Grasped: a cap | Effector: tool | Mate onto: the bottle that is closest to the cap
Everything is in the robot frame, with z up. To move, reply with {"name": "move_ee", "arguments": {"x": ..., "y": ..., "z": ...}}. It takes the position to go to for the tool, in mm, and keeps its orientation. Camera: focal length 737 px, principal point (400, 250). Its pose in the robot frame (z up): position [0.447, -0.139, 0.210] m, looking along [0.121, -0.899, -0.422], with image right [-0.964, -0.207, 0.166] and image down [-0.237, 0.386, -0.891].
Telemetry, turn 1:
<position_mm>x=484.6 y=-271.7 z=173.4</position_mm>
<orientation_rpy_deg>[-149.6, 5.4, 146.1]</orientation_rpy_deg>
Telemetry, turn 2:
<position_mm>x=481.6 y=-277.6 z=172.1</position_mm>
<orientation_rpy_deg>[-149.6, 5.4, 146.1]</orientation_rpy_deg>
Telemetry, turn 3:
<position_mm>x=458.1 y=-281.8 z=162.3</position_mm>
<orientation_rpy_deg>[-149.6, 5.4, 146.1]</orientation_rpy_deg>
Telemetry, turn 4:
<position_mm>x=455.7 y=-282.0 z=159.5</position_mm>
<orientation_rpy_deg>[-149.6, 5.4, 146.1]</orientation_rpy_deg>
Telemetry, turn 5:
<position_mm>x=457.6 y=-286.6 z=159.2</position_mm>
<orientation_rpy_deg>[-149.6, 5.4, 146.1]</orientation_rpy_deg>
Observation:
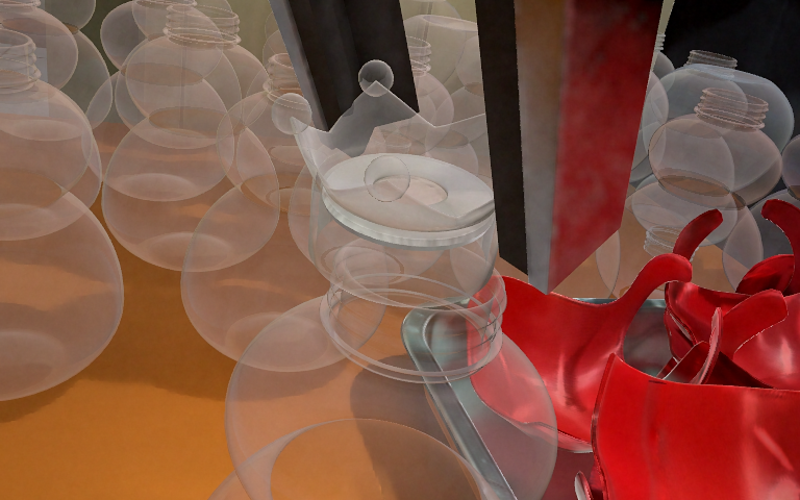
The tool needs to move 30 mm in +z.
{"name": "move_ee", "arguments": {"x": 457.6, "y": -286.6, "z": 189.2}}
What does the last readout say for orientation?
[-149.6, 5.4, 146.1]
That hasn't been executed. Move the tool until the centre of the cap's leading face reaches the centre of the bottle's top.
{"name": "move_ee", "arguments": {"x": 453.2, "y": -288.3, "z": 155.6}}
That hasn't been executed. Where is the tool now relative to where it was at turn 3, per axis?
x=-0.5 y=-4.8 z=-3.1
